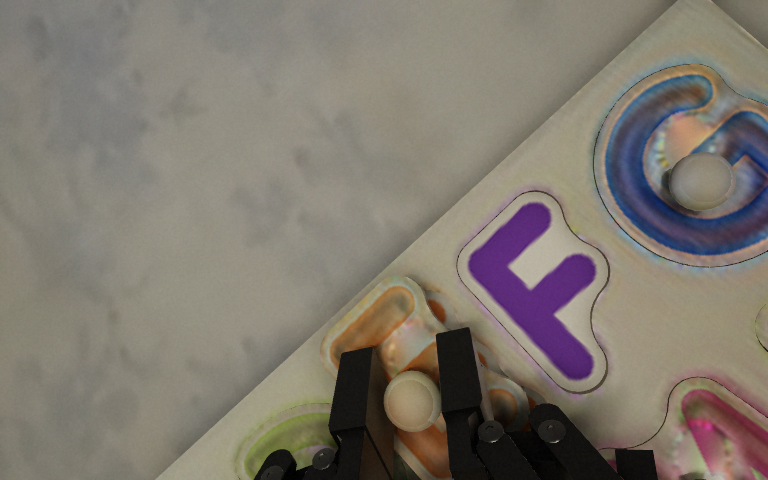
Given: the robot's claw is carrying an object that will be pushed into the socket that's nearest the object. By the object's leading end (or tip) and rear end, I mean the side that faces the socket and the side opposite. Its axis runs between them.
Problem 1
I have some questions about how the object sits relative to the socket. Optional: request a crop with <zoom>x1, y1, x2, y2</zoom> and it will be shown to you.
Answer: <zoom>170, 80, 570, 480</zoom>
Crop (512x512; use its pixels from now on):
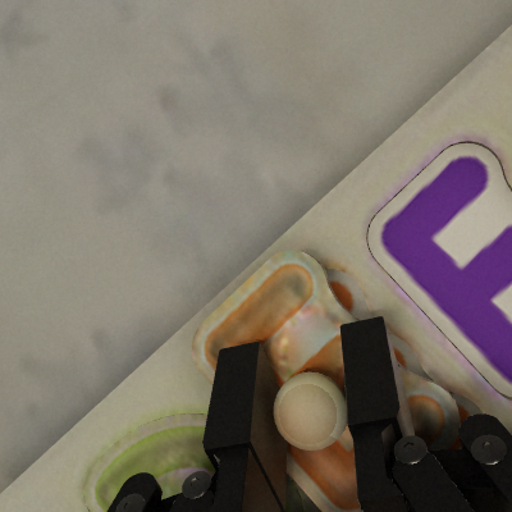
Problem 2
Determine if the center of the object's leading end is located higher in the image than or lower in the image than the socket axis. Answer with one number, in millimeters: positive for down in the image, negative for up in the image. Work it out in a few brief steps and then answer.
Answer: Leading end at (321, 380), socket at (355, 394)
Gap along the axis ≈ 8.4 mm
Pushed straight in, it lands at (328, 372)
Its miss has a component of 20.9 px up in the image
Scale that way ≈ 5.2 px/mm
Offset = 20.9 / 5.2 = 4.0 mm
So: -4.0
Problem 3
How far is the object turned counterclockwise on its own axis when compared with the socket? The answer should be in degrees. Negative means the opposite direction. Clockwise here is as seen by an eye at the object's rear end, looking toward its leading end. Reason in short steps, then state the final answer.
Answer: Across its leading end, its midline runs from (238, 290) to (412, 478)
Matched to the socket, that would run from (239, 289) to (411, 479)
So it's rolled about 1° counterclockwise
So: 1
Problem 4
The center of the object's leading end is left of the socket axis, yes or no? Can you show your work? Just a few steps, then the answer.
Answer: Leading end at (321, 380), socket at (355, 394)
Gap along the axis ≈ 8.4 mm
Pushed straight in, it lands at (328, 372)
Its miss has a component of 27.0 px left
Scale that way ≈ 5.13 px/mm
Offset = 27.0 / 5.13 = 5.3 mm
So: yes
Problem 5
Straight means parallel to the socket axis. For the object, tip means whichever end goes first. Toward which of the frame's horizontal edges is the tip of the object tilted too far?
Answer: Toward the bottom edge
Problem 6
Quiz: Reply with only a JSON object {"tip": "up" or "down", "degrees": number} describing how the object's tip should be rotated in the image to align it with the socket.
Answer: {"tip": "up", "degrees": 3}
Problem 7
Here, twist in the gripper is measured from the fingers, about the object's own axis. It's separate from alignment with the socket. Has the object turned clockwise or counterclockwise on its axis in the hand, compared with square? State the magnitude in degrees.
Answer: counterclockwise, 32°
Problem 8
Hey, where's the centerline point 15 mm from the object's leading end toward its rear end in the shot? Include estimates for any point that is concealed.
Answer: (307, 393)
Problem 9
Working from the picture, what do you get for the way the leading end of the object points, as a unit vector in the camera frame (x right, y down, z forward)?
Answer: [0.22, 0.11, 0.97]
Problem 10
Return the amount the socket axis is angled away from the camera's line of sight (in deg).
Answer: 14°
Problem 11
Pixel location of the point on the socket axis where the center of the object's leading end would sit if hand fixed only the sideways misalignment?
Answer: (350, 404)
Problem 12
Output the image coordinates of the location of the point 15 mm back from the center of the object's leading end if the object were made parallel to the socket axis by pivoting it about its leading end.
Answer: (307, 398)
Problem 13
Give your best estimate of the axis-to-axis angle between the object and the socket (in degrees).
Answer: 3°
